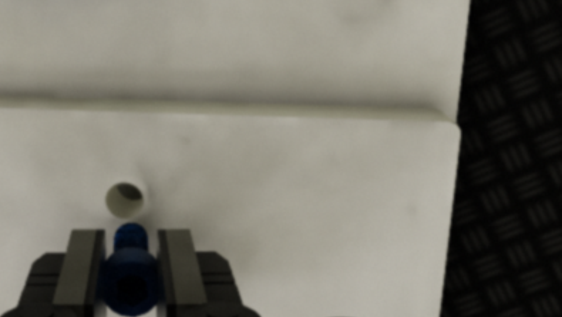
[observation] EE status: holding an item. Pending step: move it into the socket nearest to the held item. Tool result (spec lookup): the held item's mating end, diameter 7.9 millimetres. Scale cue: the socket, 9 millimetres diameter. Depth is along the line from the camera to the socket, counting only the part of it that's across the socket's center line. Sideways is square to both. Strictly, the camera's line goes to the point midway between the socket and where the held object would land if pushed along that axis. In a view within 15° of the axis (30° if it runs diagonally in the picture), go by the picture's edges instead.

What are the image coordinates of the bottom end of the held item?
[130, 237]
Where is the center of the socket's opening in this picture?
[124, 200]
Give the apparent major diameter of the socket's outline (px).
38 px
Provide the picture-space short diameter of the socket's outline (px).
34 px
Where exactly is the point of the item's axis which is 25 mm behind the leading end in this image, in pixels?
[131, 283]
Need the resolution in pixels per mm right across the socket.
4.2
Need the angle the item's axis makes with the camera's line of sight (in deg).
22°
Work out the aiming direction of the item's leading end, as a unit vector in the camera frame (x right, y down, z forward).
[-0.05, -0.27, 0.96]
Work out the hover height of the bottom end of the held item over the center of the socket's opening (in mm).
3.7 mm
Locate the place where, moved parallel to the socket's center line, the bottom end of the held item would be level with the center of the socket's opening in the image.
[133, 231]
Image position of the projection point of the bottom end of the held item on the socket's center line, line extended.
[121, 206]
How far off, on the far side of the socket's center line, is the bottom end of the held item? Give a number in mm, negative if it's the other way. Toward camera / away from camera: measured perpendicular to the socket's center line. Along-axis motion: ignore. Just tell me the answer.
6.2
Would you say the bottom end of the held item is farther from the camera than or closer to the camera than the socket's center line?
Farther
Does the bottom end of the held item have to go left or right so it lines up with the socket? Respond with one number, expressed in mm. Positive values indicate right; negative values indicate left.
-5.1
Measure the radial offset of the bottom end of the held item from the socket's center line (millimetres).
8.0 mm
